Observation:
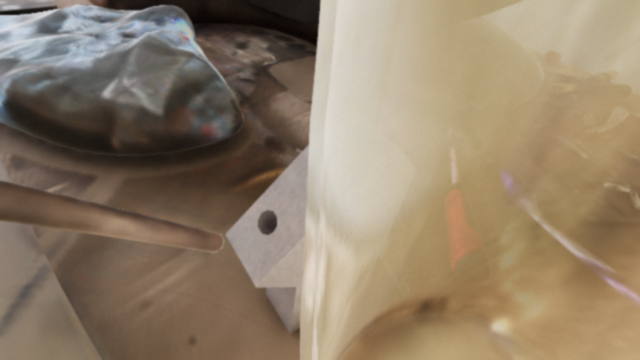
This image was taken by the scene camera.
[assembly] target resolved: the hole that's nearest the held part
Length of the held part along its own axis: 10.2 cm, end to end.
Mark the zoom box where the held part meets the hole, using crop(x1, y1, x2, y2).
crop(90, 130, 320, 360)
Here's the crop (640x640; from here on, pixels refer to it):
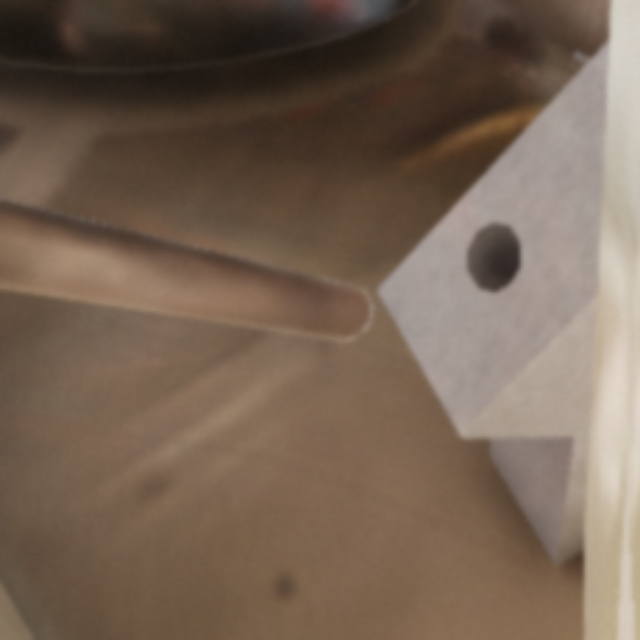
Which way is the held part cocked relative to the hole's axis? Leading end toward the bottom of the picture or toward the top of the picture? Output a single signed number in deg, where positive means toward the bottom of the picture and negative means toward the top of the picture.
+1
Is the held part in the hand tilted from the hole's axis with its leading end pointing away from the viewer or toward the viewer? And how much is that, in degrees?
toward, 1°
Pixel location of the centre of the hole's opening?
(493, 257)
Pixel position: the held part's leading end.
(364, 315)
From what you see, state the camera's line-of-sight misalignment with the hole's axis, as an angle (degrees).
38°
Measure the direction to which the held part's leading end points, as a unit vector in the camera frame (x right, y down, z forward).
[0.49, 0.27, 0.83]
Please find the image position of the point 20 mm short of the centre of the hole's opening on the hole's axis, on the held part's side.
(354, 222)
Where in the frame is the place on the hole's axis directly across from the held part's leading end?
(386, 230)
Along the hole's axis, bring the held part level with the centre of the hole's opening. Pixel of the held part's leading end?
(476, 330)
